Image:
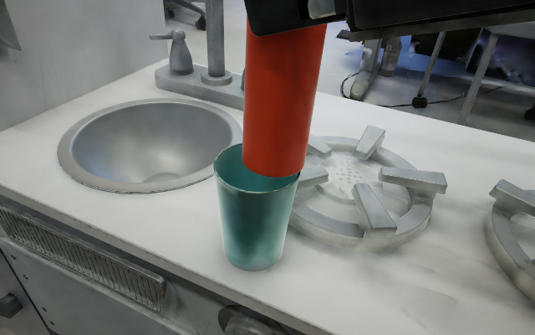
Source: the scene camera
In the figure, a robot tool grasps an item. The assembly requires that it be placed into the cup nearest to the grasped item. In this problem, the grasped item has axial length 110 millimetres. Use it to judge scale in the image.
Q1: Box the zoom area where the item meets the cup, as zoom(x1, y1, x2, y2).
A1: zoom(150, 20, 370, 240)
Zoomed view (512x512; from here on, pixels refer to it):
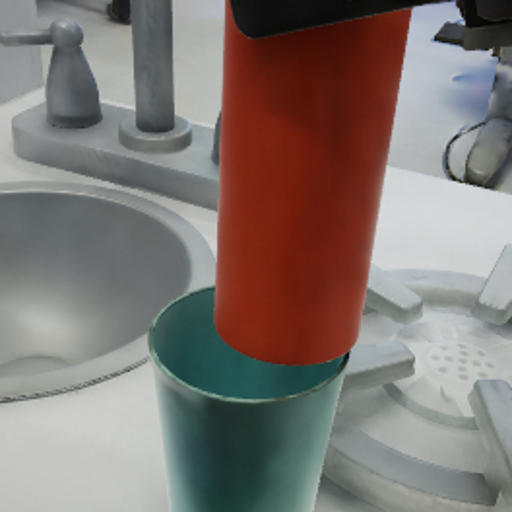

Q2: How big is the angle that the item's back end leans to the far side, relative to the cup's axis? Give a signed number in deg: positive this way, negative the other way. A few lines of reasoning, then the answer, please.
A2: If it were straight, the item would be seen about 55° from end-on
It's seen about 59° from end-on
Its back end leans 59 - 55 = 4° to the far side, so its bottom points to the near side
So: 4

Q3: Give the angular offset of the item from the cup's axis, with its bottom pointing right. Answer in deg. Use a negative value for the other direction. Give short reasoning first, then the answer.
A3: Bottom at x=286, y=326
50 mm back along its center line: x=307, y=113
If it were straight, that would be at x=305, y=118
The difference has a component of 2.2 px right
At about 5.03 px/mm, that's 2.2 / 5.03 = 0.4 mm
Its back end leans asin(0.4 / 50) = 0° that way
So: 0

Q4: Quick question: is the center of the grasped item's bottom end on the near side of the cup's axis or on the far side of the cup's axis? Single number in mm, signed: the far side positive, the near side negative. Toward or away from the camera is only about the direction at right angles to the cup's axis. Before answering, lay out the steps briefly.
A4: Bottom at x=286, y=326, cup at x=250, y=336
Gap along the axis ≈ 2.0 mm
Pushed straight in, it lands at x=286, y=333
Its miss has a component of 4.9 px to the far side
Scale that way ≈ 2.49 px/mm
Offset = 4.9 / 2.49 = 2.0 mm
So: 2.0
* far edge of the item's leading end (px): x=287, y=291
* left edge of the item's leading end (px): x=214, y=320
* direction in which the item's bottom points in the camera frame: [-0.07, 0.84, 0.53]
